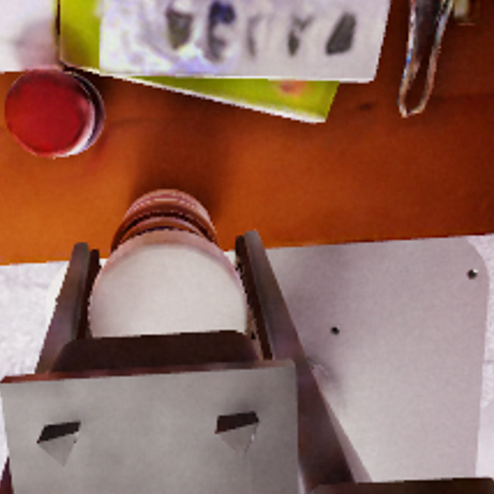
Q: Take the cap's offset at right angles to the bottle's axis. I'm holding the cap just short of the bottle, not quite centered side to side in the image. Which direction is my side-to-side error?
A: Rightward.
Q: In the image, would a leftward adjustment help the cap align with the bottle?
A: Yes
